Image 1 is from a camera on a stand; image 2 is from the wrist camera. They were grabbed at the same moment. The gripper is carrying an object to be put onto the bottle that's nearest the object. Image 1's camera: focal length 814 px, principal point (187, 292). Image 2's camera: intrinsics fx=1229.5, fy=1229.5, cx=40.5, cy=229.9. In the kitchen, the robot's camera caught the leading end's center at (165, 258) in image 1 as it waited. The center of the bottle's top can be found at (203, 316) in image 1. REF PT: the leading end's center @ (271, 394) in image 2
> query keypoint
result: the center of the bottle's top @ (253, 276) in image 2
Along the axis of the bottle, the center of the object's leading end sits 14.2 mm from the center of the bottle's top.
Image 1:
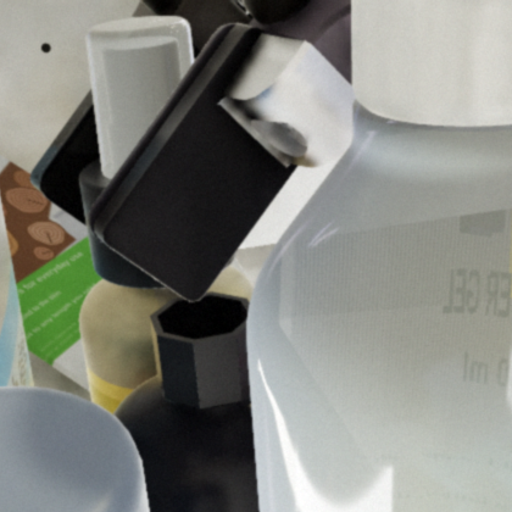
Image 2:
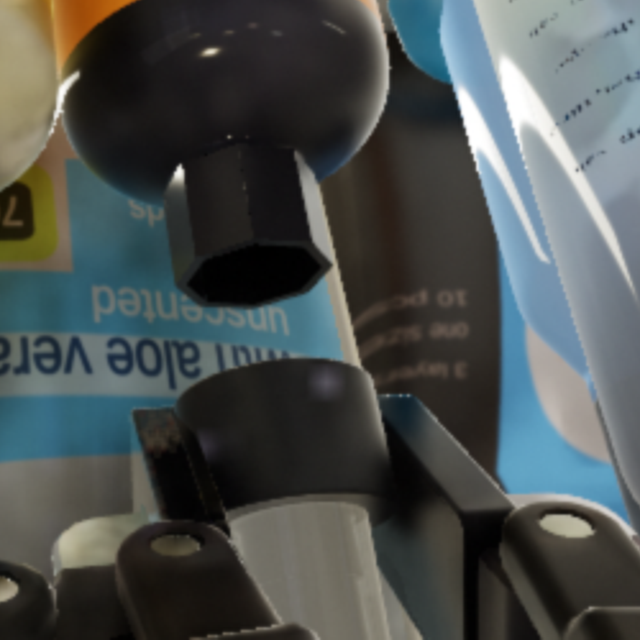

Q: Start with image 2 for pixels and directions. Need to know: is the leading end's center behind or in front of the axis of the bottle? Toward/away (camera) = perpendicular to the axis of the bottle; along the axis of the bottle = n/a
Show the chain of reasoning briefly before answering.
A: Image 2: leading end at (271, 394), bottle at (253, 276)
Image 1: leading end at (165, 258), bottle at (203, 316)
Let g be the gap along the axis, d the offset away from image 2's camera, and s the offset to the right in image 2
s ≈ -0.4 mm
In image 2 it looks 15.7 mm out along the axis: 0.9 g + 0.44 d = 15.7
In image 1 it looks -5.7 mm across the axis (right is positive): -0.8 d + 0.6 s = -5.7
Solving: g = 14.1 mm, d = 6.8 mm
Answer: Behind
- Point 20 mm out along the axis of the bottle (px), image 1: (193, 216)
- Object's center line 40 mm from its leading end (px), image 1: (137, 24)
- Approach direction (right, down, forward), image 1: [0.10, 0.90, 0.43]
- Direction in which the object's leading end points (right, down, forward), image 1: [0.10, 0.89, 0.44]
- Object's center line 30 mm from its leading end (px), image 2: (314, 629)
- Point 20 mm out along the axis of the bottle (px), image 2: (279, 418)
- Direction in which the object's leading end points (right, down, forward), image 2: [-0.08, -0.87, 0.49]
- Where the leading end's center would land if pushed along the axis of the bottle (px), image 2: (254, 298)
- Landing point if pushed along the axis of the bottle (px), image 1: (173, 328)
